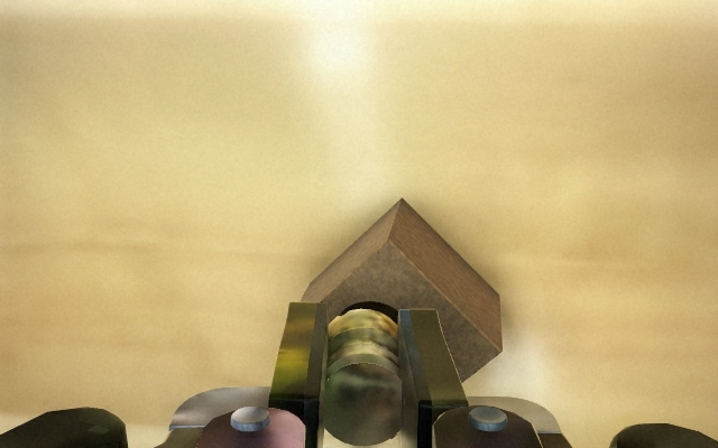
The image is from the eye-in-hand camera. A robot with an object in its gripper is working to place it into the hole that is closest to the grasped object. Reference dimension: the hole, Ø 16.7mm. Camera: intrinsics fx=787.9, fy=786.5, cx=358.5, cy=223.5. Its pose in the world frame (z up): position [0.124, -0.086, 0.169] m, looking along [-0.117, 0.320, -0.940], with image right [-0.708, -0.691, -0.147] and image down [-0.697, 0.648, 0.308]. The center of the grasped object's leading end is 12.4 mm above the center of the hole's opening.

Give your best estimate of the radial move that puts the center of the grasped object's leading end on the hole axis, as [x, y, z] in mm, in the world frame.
[-3.7, 3.5, 0.0]

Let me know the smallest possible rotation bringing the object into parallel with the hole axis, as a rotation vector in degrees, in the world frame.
[-8, 5, 0]

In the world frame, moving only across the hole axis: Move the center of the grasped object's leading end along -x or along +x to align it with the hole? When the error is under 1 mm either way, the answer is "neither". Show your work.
Move right ≈ 1.5 mm, along [-0.87, -0.49, 0.00]
Move farther from the camera ≈ 4.9 mm, along [-0.49, 0.87, 0.00]
x: 1.5 × -0.87 + 4.9 × -0.49 = -3.7 mm
=> -x

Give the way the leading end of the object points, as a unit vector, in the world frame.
[0.09, 0.13, -0.99]

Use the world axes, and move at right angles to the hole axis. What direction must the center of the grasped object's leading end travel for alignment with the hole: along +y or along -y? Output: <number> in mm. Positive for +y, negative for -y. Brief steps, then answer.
Move right ≈ 1.5 mm, along [-0.87, -0.49, 0.00]
Move farther from the camera ≈ 4.9 mm, along [-0.49, 0.87, 0.00]
y: 1.5 × -0.49 + 4.9 × 0.87 = 3.5 mm
=> 3.5

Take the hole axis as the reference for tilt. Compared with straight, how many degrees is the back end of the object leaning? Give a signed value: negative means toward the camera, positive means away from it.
-4°

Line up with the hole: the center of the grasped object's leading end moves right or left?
right

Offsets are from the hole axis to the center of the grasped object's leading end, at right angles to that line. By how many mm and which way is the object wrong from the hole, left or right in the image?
1.5 mm left

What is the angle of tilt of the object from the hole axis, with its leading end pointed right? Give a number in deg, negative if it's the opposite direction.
-8

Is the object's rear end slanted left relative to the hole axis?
no

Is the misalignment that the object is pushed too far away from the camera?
No

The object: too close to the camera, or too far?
Too close

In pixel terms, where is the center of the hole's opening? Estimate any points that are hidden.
(371, 340)

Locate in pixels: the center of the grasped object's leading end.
(362, 345)

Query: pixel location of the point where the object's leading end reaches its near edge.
(373, 307)

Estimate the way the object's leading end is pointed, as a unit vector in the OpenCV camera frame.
[-0.01, -0.28, 0.96]

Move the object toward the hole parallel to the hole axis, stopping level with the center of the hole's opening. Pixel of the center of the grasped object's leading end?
(371, 316)
